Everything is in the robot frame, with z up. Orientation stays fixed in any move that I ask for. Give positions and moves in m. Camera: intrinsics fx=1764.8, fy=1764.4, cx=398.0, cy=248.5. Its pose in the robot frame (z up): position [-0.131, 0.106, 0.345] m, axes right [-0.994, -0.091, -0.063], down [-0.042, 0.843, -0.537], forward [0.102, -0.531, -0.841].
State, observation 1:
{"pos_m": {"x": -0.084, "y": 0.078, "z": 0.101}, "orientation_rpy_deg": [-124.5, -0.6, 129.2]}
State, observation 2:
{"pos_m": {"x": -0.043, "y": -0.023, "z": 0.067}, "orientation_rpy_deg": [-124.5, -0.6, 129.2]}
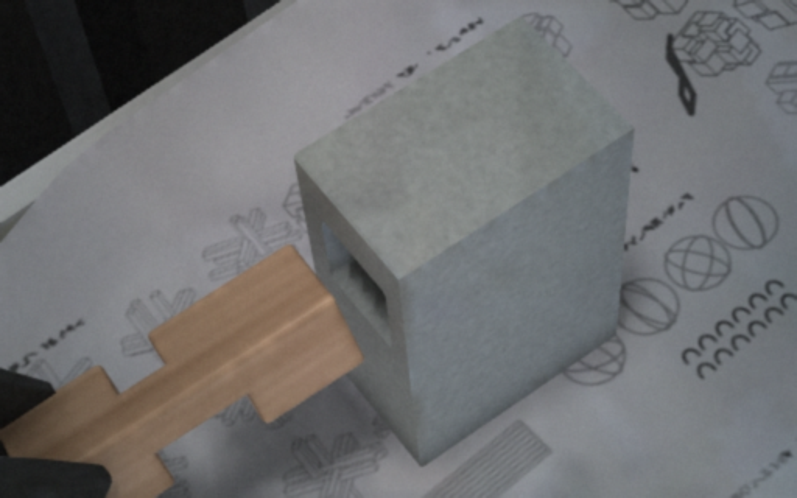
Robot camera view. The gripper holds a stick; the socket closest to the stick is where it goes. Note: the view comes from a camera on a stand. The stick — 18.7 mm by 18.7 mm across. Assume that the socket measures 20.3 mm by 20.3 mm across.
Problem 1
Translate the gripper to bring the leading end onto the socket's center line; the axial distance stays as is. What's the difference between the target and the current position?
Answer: {"x": 0.000, "y": 0.000, "z": -0.002}
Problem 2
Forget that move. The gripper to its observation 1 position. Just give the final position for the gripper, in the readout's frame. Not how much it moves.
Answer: {"x": -0.084, "y": 0.078, "z": 0.101}
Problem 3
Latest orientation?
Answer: [-124.5, -0.6, 129.2]
